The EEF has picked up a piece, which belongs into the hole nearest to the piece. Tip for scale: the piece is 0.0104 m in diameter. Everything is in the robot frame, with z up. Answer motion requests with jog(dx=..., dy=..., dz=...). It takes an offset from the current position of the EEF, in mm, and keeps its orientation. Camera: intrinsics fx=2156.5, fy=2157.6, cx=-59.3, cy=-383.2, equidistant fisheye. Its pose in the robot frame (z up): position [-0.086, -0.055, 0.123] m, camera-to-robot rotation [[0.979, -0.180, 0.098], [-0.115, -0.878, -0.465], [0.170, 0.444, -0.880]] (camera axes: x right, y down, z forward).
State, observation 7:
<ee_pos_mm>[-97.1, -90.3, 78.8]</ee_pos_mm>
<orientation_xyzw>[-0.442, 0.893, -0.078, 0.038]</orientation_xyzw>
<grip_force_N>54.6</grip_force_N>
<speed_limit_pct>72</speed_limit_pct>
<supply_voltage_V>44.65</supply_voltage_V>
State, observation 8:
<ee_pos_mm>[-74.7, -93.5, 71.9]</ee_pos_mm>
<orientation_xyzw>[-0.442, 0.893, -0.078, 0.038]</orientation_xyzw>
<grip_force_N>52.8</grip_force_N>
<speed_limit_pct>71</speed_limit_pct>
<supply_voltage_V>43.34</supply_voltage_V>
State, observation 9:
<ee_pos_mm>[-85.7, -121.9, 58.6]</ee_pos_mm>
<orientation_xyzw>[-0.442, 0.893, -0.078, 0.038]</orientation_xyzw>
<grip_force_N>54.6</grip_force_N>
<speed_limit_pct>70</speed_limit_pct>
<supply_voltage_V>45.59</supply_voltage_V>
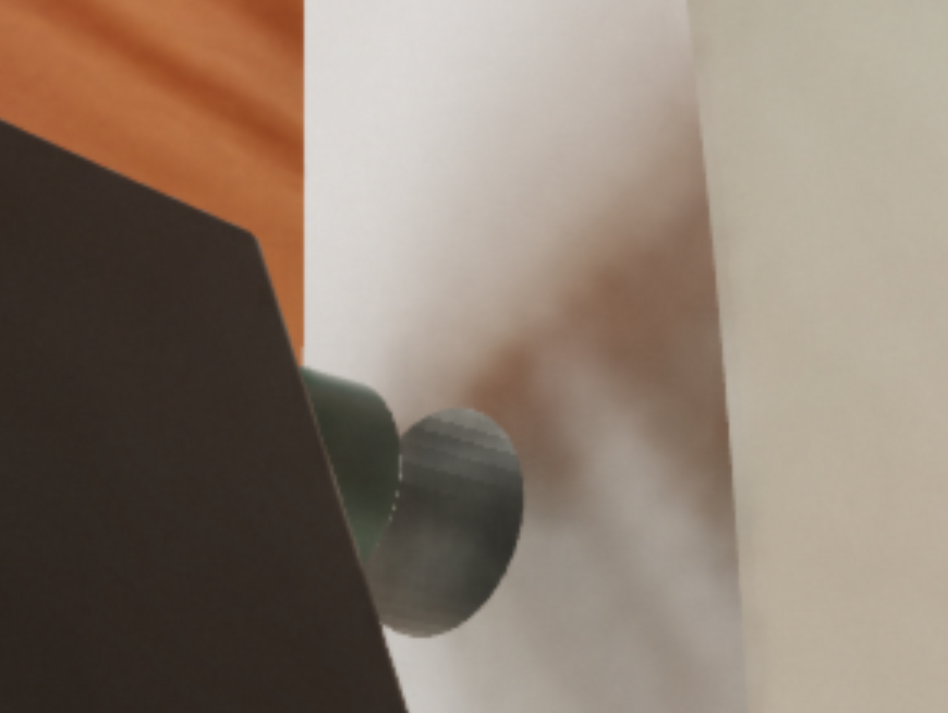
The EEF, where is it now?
[-85.7, -121.9, 58.6]
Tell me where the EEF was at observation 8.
[-74.7, -93.5, 71.9]
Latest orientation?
[-0.442, 0.893, -0.078, 0.038]
